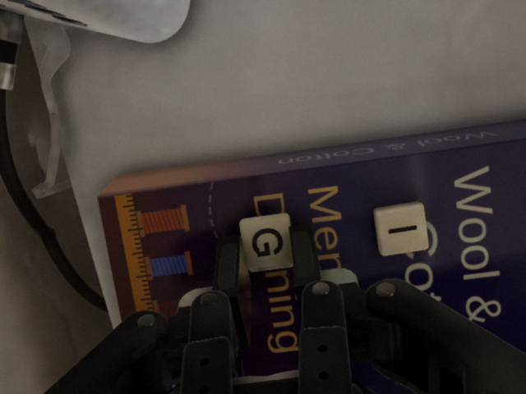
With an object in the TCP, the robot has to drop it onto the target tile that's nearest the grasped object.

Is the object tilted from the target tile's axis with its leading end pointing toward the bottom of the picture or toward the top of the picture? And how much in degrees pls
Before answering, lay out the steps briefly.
Leading end at [267, 240]
10 mm back along its center line: [266, 244]
If it were straight, that would be at [266, 246]
The difference has a component of 2.6 px toward the top of the picture
At about 2.65 px/mm, that's 2.6 / 2.65 = 1.0 mm
Its rear end leans asin(1.0 / 10) = 6° that way, so its leading end points toward the bottom of the picture
So: Down, 6 deg
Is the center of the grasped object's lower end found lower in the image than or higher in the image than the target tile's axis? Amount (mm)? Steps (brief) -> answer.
Leading end at [267, 240], target tile at [269, 247]
Gap along the axis ≈ 5.9 mm
Pushed straight on, it lands at [268, 236]
Its miss has a component of 10.5 px toward the top of the picture
Scale that way ≈ 2.44 px/mm
Offset = 10.5 / 2.44 = 4.3 mm
So: Higher, 4.3 mm
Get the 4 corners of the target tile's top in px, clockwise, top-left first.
[241, 226], [289, 220], [296, 267], [248, 273]
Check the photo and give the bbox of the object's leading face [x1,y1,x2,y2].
[239, 212, 295, 267]
